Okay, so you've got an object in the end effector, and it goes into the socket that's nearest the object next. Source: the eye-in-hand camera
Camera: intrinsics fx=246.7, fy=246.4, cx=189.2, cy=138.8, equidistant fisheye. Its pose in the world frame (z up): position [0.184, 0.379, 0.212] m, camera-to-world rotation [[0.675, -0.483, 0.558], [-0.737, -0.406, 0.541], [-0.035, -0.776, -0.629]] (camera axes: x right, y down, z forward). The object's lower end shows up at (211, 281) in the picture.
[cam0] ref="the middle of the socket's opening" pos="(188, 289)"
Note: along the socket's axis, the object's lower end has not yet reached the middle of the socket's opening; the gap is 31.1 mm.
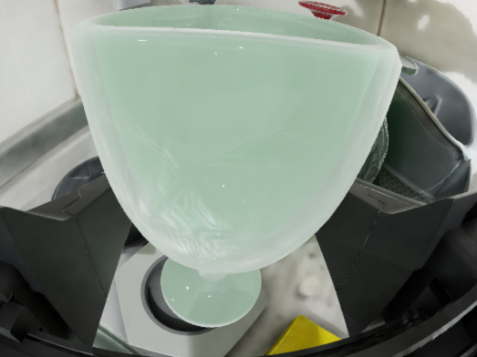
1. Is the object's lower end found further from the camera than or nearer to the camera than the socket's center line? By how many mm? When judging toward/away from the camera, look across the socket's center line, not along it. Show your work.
Bottom at (211, 281), socket at (188, 289)
Gap along the axis ≈ 31.1 mm
Pushed straight in, it lands at (209, 293)
Its miss has a component of 3.4 px nearer to the camera
Scale that way ≈ 1.18 px/mm
Offset = 3.4 / 1.18 = 2.9 mm
So: 2.9 mm nearer
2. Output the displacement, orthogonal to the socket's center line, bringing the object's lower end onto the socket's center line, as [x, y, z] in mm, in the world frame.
[-8.5, 13.8, 0.0]
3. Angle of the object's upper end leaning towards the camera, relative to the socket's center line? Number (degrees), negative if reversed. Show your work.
Bottom at (211, 281)
50 mm back along its center line: (216, 242)
If it were straight, that would be at (214, 250)
The difference has a component of 7.8 px further from the camera
At about 1.77 px/mm, that's 7.8 / 1.77 = 4.4 mm
Its upper end leans asin(4.4 / 50) = 5° that way, so its bottom points nearer to the camera
So: -5
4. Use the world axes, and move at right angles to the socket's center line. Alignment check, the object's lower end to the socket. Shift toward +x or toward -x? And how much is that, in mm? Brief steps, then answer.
Move to the right ≈ -15.9 mm, along [0.67, -0.74, 0.00]
Move further from the camera ≈ 2.9 mm, along [0.74, 0.67, 0.00]
x: -15.9 × 0.67 + 2.9 × 0.74 = -8.5 mm
So: 8.5 mm -x
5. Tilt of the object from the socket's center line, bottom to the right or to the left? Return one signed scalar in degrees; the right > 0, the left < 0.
-1
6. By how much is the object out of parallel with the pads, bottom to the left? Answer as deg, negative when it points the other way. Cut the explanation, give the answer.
0
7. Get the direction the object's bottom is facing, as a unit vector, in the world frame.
[-0.08, -0.04, -1.00]
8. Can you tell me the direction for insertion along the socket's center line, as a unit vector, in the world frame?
[0.00, 0.00, -1.00]
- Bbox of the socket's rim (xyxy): [144, 251, 233, 331]
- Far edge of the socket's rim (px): (188, 251)
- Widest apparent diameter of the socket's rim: 89 px
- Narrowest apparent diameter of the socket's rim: 80 px
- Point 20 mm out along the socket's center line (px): (187, 282)
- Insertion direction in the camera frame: [0.03, 0.78, 0.63]
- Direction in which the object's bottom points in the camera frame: [0.01, 0.83, 0.56]
